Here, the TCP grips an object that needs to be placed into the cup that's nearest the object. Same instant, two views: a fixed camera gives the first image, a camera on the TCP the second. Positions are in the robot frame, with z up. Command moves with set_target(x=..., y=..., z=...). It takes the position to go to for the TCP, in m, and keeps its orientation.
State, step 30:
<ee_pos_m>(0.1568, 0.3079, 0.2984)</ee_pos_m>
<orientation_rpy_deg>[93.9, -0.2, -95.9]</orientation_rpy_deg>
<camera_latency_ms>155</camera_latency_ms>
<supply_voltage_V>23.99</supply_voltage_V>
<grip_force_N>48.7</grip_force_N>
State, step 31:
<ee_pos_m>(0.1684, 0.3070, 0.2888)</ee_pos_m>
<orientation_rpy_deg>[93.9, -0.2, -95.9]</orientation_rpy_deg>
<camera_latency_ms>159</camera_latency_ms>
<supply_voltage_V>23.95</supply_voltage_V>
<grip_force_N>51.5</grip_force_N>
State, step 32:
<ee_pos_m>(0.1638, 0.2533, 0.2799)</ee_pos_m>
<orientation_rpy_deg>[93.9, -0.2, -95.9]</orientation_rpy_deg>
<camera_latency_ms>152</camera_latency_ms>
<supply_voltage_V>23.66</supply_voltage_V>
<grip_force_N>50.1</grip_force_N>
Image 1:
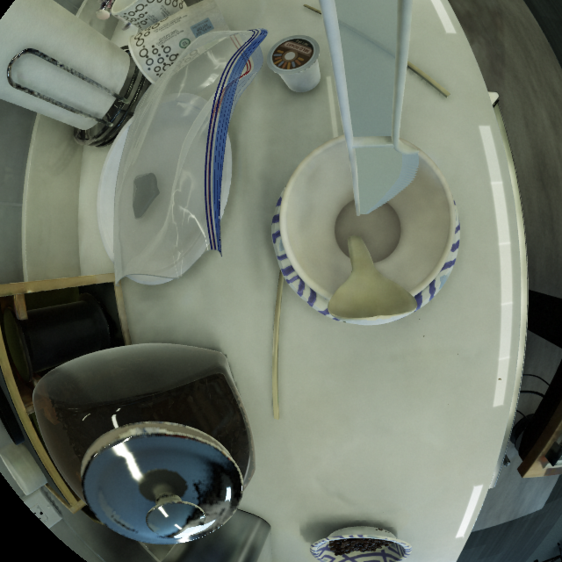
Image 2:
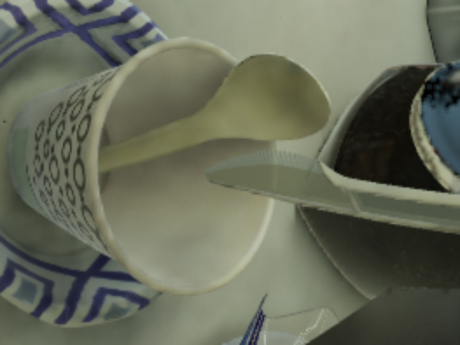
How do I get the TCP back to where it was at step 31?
set_target(x=0.1684, y=0.3070, z=0.2888)
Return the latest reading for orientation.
[93.9, -0.2, -95.9]
